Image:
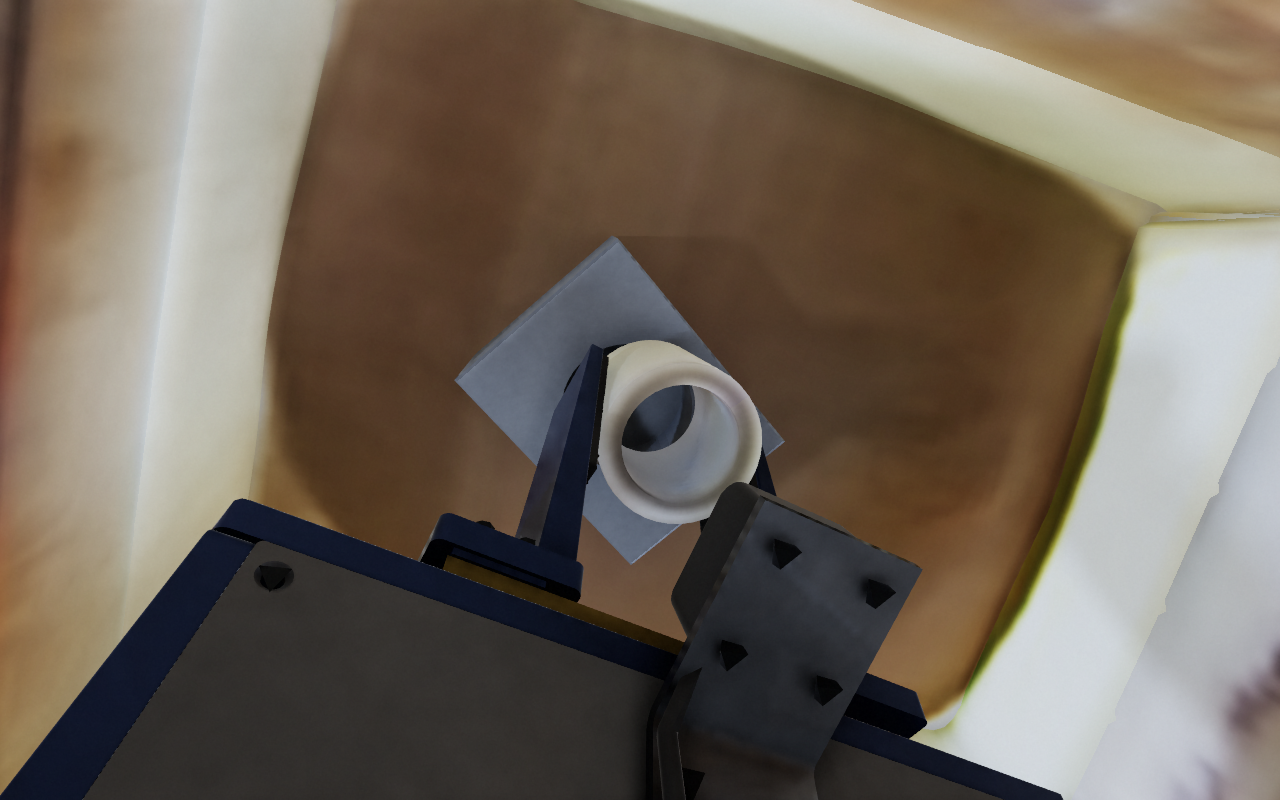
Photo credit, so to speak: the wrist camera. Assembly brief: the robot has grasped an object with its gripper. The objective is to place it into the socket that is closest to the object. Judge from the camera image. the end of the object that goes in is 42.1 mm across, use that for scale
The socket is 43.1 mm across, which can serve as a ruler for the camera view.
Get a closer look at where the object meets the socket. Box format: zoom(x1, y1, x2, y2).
zoom(540, 290, 830, 580)
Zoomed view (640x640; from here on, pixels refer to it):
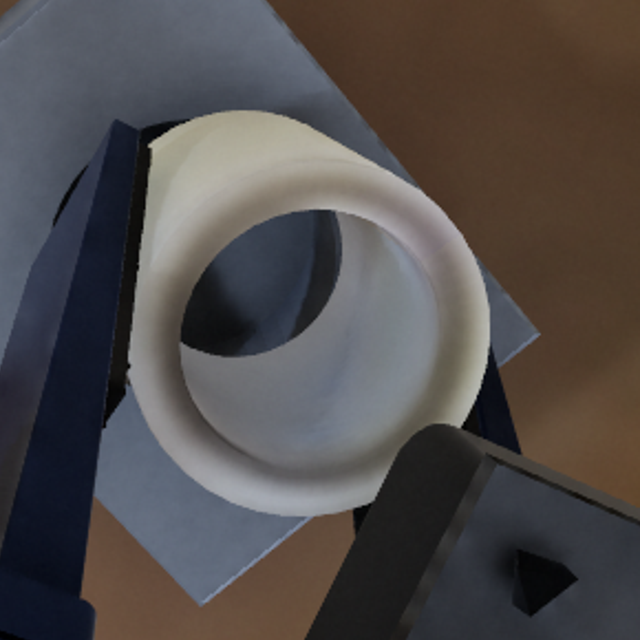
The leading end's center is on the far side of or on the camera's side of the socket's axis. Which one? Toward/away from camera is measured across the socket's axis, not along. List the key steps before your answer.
Leading end at [239, 254], socket at [192, 261]
Gap along the axis ≈ 8.2 mm
Pushed straight in, it lands at [234, 240]
Its miss has a component of 8.6 px towards the camera
Scale that way ≈ 6.44 px/mm
Offset = 8.6 / 6.44 = 1.3 mm
Answer: camera's side
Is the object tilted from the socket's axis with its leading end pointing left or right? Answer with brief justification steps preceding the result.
Leading end at [239, 254]
30 mm back along its center line: [282, 305]
If it were straight, that would be at [260, 316]
The difference has a component of 24.4 px right
At about 7.97 px/mm, that's 24.4 / 7.97 = 3.1 mm
Its tail end leans asin(3.1 / 30) = 6° that way, so its leading end points left
Answer: left
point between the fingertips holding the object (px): [253, 283]
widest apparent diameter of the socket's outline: 288 px
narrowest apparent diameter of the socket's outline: 276 px
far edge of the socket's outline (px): [231, 392]
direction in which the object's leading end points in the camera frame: [-0.17, -0.20, 0.96]
